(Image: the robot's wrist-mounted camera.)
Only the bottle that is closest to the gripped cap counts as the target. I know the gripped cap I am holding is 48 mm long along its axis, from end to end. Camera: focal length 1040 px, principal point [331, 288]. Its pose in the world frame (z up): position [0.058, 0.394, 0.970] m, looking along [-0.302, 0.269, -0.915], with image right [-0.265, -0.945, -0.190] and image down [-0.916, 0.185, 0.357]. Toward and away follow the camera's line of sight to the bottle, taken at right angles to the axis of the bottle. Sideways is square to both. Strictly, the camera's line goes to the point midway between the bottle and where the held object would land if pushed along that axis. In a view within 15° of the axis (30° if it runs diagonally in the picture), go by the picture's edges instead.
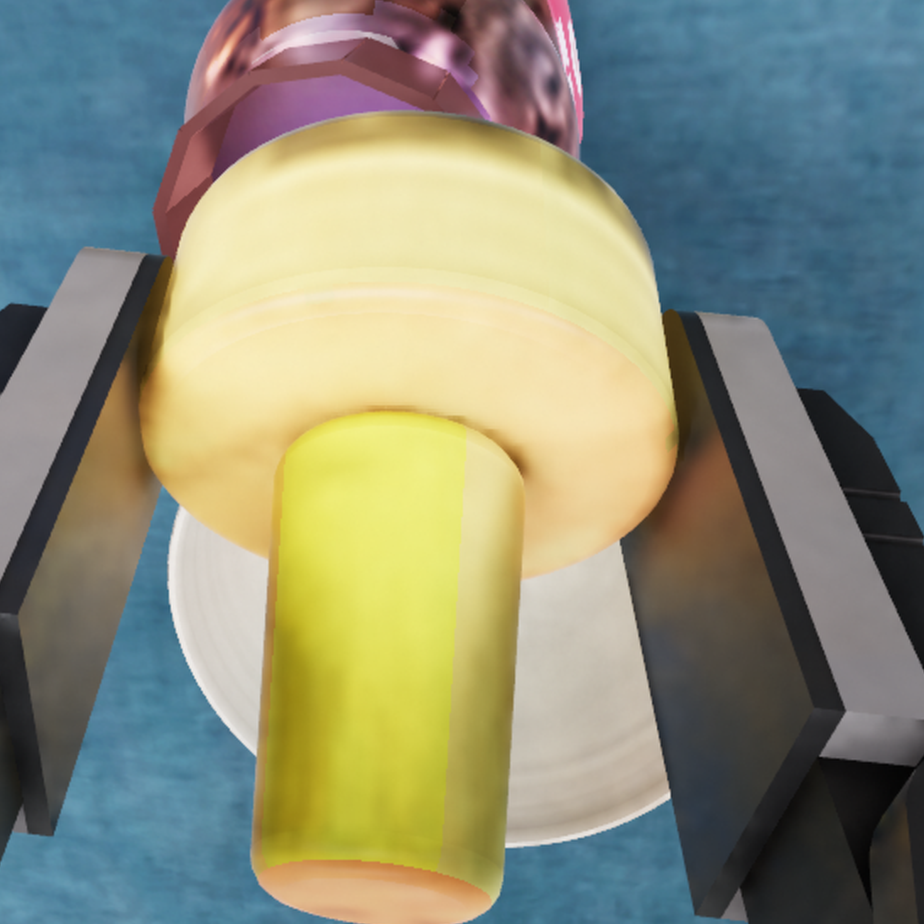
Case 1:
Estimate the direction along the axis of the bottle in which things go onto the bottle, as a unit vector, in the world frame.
[0.00, 0.00, -1.00]
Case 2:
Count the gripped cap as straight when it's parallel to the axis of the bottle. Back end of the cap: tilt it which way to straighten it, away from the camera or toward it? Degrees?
Toward the camera, 23°
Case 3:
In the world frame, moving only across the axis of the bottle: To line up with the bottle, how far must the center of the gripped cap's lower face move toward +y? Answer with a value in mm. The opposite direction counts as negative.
9.5
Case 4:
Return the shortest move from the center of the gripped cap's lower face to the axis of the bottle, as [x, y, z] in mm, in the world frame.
[3.1, 9.5, 0.0]
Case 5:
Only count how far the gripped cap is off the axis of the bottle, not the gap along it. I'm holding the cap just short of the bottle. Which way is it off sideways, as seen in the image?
Right.
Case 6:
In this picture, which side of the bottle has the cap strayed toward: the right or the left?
It has strayed toward the right.
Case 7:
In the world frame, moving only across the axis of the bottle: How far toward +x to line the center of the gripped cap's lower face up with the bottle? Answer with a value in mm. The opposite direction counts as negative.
3.1
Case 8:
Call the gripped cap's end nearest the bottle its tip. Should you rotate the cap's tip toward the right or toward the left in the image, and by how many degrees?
Toward the right, 14°
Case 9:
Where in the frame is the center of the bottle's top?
[322, 239]
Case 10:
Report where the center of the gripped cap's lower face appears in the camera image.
[410, 287]
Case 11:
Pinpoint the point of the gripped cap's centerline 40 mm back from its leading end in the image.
[382, 757]
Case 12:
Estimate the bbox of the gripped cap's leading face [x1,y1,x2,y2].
[183, 100, 649, 421]
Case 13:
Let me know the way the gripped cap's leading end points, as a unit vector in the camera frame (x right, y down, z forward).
[0.10, -0.74, 0.67]
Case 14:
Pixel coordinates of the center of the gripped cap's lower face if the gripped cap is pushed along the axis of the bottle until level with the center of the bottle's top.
[423, 249]
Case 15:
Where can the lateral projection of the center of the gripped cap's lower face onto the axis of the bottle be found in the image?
[300, 274]
